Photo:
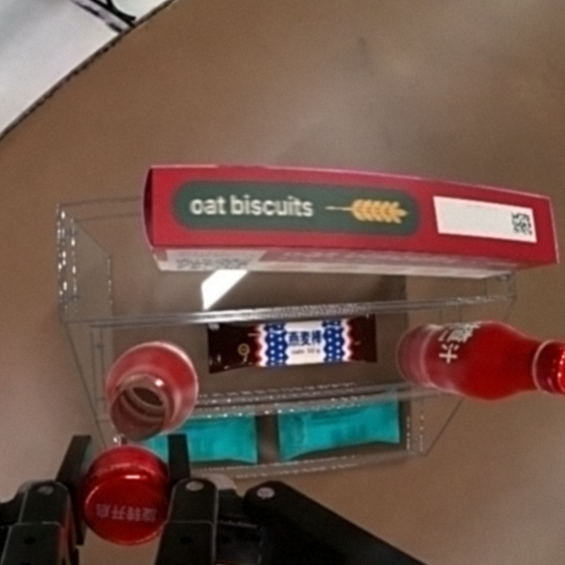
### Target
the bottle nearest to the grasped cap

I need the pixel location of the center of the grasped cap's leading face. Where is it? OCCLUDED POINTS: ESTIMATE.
(129, 481)
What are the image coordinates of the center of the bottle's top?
(137, 413)
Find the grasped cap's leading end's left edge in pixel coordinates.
(86, 481)
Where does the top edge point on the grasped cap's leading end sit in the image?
(128, 443)
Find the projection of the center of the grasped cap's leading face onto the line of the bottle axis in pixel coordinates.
(126, 432)
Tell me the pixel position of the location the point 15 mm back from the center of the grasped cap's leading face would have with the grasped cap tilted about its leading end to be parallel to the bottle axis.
(122, 497)
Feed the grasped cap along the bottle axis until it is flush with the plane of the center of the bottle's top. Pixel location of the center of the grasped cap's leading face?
(140, 453)
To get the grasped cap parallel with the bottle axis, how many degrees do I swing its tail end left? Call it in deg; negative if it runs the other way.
5
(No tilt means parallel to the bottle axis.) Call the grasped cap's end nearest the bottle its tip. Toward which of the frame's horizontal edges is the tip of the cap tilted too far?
Toward the top edge
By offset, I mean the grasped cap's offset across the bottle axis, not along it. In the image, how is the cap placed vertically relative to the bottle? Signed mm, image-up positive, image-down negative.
-17 mm
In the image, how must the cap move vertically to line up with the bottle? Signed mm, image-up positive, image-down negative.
+17 mm
